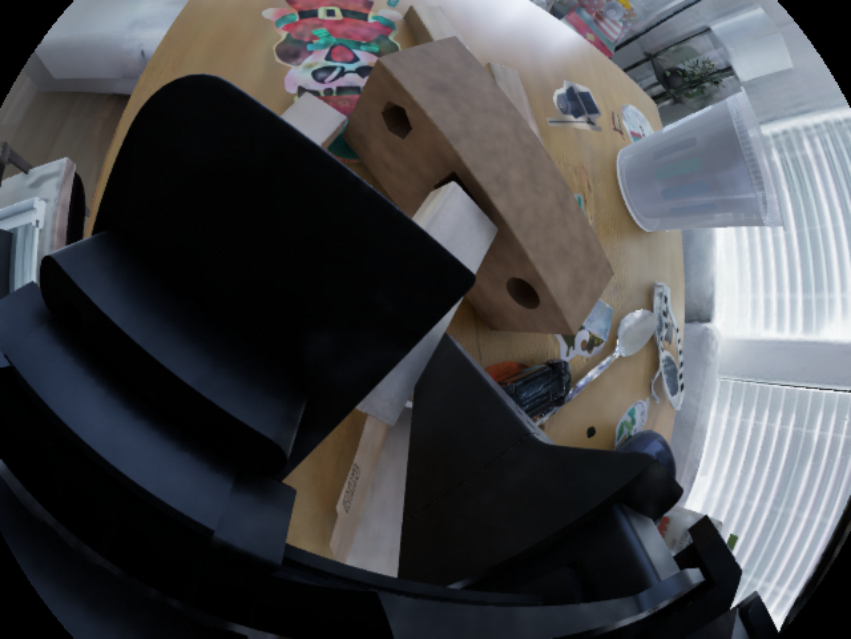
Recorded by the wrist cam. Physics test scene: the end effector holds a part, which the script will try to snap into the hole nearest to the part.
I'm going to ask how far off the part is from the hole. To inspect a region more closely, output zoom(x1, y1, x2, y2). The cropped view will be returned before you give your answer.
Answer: zoom(380, 110, 550, 280)
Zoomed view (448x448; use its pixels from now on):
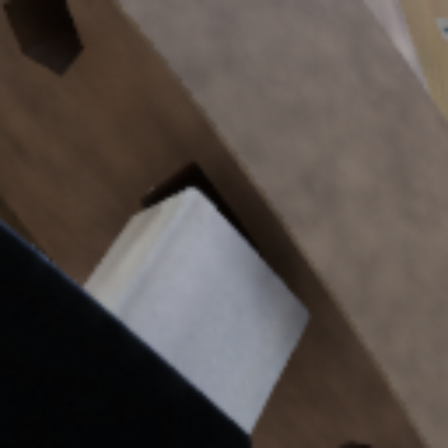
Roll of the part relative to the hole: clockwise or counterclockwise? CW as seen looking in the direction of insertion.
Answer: Clockwise
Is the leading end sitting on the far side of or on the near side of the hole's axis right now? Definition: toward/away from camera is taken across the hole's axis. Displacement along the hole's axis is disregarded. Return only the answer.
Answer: Near side
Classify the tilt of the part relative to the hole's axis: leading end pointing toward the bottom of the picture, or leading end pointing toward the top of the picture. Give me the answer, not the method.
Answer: Up
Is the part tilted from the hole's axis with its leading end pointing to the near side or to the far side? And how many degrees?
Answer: 2.1° to the far side
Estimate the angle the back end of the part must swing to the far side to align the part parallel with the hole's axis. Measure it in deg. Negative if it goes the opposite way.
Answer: 2.1
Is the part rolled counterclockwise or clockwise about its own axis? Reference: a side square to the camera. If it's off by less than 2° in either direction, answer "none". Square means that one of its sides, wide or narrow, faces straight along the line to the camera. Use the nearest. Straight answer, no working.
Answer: Clockwise
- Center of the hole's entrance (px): [219, 256]
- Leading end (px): [221, 264]
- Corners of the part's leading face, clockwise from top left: [129, 216], [195, 184], [313, 316], [243, 333]
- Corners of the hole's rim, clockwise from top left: [137, 200], [193, 158], [307, 319], [242, 343]
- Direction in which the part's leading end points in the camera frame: [0.47, -0.84, 0.28]
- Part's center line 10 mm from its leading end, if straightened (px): [173, 304]
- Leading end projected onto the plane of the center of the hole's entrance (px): [241, 248]
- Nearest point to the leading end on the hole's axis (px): [200, 271]
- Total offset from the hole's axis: 5.2 mm
